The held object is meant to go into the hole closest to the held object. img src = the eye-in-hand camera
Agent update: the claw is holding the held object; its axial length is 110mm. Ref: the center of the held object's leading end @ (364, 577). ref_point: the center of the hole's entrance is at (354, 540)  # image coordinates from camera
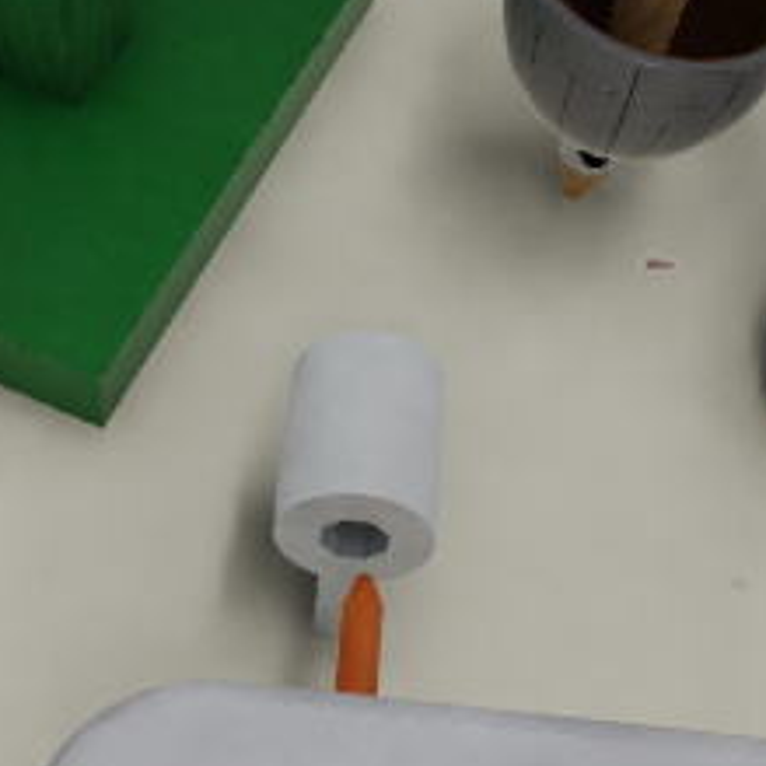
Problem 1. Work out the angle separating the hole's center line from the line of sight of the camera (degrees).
58°

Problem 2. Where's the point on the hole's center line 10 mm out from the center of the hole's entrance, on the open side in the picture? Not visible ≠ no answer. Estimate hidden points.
(349, 592)

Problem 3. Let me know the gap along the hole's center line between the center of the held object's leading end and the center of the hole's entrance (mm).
8.0 mm

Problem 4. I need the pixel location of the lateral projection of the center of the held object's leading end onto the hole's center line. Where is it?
(350, 581)

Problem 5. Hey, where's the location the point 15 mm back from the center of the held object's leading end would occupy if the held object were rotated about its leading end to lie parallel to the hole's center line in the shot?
(357, 660)

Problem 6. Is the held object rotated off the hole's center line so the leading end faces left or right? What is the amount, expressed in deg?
0°

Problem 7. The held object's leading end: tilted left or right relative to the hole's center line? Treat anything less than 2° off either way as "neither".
neither

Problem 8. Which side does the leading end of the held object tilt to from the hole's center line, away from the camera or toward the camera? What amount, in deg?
0°

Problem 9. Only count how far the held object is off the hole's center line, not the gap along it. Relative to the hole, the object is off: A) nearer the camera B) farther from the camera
A

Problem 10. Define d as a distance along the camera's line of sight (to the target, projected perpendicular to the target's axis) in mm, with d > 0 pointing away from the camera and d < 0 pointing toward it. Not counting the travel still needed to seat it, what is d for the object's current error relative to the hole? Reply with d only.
-1.8

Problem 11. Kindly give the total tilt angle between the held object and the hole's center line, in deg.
0°
